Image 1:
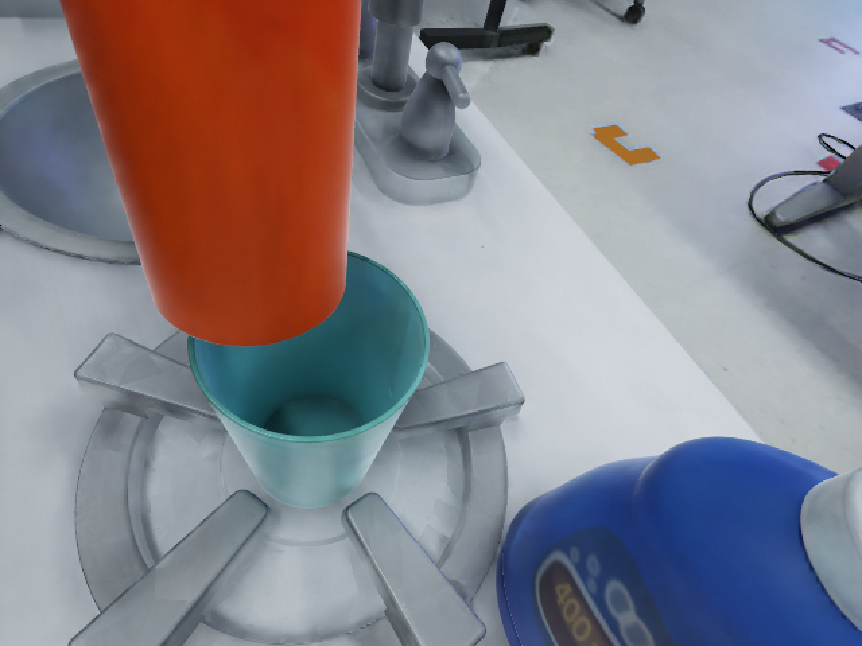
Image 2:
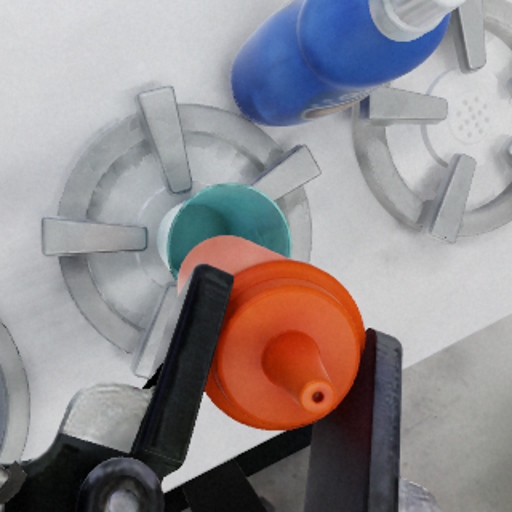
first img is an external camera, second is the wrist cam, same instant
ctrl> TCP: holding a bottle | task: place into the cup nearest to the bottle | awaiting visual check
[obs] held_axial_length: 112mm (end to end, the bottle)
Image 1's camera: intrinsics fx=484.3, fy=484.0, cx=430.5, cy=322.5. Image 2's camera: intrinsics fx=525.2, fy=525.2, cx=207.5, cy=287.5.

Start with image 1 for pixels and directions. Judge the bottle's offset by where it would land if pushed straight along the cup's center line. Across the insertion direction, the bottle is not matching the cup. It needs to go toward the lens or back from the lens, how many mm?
Toward the lens, 6.2 mm.
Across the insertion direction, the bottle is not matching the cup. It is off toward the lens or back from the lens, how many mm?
Back from the lens, 6.2 mm.
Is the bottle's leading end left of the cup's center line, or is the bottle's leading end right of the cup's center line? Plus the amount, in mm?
left, 11.4 mm
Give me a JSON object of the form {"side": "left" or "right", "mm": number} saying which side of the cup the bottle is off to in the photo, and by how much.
{"side": "left", "mm": 11.4}
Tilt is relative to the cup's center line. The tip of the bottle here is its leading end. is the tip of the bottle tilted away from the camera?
no
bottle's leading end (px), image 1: [254, 281]
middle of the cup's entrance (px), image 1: [315, 330]
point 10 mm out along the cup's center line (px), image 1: [316, 300]
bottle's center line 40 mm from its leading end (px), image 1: [228, 60]
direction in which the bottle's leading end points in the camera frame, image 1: [-0.17, 0.69, 0.71]
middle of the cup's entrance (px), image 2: [231, 248]
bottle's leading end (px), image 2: [225, 284]
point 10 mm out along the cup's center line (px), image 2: [239, 250]
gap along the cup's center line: 9.0 mm
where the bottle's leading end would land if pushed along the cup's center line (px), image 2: [219, 280]
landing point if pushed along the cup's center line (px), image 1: [257, 309]
